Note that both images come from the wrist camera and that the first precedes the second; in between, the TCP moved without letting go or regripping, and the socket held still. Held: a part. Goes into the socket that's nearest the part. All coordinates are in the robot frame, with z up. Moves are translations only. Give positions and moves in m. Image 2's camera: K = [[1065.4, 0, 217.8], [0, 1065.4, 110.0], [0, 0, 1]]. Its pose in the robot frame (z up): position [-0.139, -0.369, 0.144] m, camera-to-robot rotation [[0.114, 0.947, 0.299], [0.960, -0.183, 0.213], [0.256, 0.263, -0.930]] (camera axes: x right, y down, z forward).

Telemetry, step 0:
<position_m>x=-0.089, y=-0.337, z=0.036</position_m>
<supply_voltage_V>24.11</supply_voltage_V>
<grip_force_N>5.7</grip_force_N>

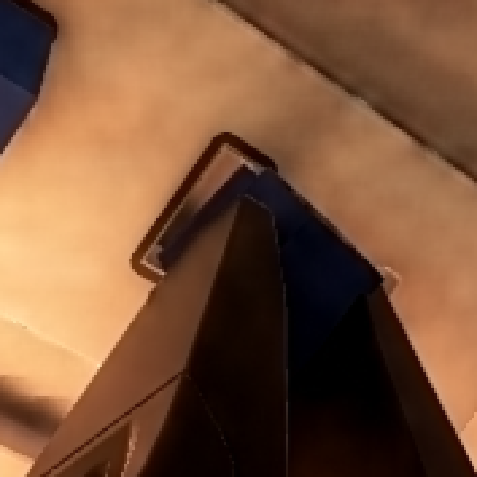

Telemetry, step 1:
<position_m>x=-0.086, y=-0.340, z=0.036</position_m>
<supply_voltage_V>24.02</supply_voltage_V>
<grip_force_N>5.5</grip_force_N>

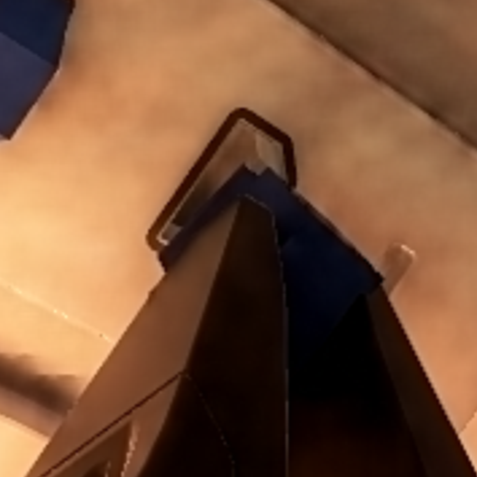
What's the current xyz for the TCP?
x=-0.086, y=-0.340, z=0.036
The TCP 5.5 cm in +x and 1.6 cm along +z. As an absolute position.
x=-0.031, y=-0.340, z=0.052
